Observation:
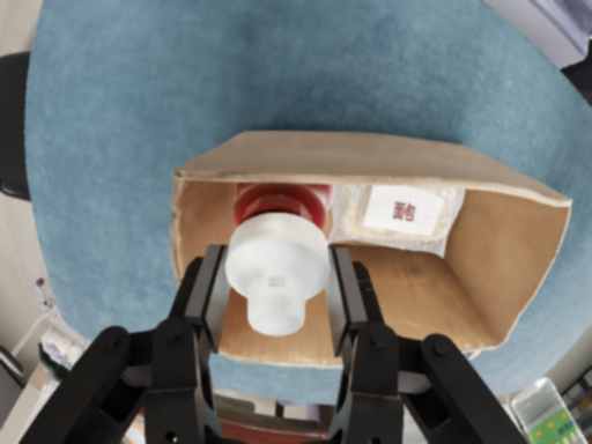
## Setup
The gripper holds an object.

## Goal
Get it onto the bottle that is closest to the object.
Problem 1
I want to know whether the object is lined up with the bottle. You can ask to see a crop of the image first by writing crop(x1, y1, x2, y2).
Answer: crop(170, 190, 360, 380)
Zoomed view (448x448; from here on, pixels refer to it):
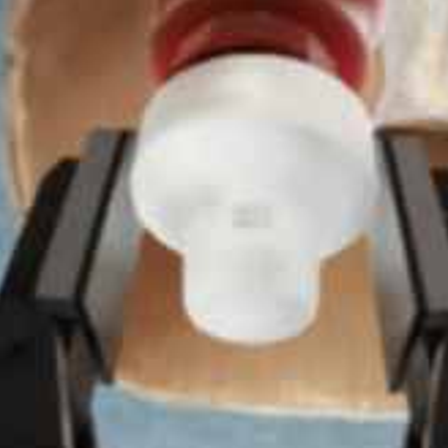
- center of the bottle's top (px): [248, 123]
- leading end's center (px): [256, 142]
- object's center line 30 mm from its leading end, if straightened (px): [241, 254]
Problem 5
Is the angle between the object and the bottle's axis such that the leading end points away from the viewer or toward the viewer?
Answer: toward
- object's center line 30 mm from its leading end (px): [251, 285]
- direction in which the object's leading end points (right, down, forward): [-0.02, -0.65, 0.76]
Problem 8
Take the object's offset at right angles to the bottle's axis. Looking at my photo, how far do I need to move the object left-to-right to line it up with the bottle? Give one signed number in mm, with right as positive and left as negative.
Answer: -2.1 mm
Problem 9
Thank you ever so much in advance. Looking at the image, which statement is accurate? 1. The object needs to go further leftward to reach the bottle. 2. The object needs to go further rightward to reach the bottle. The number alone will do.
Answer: 1
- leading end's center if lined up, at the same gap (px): [245, 140]
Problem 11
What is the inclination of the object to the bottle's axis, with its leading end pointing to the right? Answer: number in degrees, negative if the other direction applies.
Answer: -4.3
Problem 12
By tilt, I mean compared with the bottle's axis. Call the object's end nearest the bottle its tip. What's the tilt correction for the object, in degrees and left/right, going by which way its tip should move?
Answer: 4.3° right
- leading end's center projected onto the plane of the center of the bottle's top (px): [259, 124]
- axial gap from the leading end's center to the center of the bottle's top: 6.3 mm
